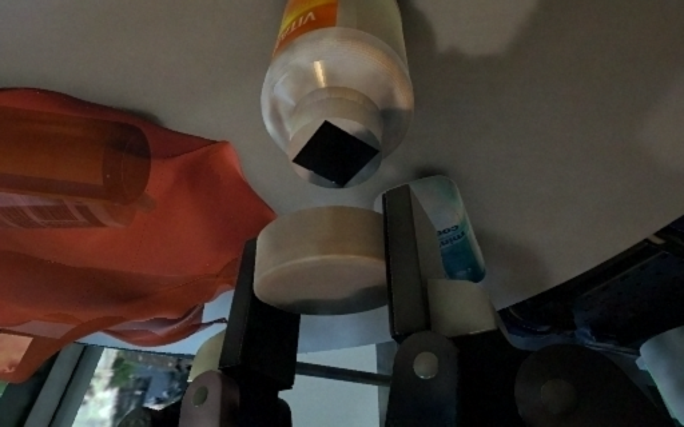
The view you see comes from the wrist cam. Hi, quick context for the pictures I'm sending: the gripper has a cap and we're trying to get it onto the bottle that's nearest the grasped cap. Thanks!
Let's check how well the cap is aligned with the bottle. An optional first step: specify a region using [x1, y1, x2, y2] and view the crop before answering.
[190, 30, 510, 350]
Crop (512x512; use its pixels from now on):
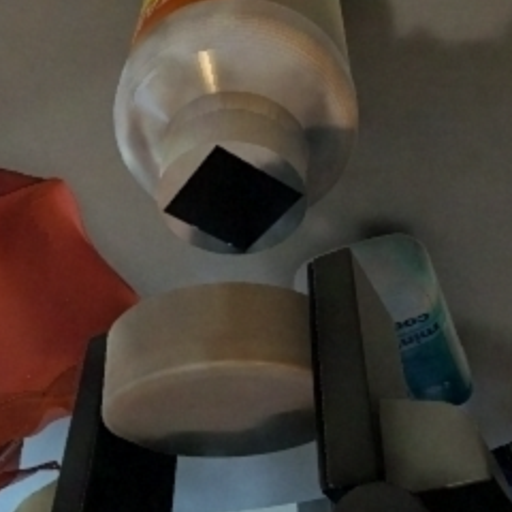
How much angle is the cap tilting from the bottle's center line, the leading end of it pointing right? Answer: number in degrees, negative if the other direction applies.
-5
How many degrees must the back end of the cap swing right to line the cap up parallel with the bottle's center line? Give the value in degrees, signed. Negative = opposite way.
-5
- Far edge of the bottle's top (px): (229, 255)
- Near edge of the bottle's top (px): (235, 140)
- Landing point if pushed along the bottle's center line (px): (234, 203)
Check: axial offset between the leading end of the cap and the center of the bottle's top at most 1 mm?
No
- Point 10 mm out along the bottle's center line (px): (229, 238)
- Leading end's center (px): (226, 347)
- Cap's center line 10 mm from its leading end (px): (228, 402)
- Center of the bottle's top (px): (232, 203)
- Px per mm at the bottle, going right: 4.9
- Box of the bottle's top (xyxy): [156, 141, 307, 254]
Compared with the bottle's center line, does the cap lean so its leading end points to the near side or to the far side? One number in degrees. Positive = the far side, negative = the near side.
-7
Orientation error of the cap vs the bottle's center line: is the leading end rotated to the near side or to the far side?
Near side
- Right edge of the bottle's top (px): (307, 208)
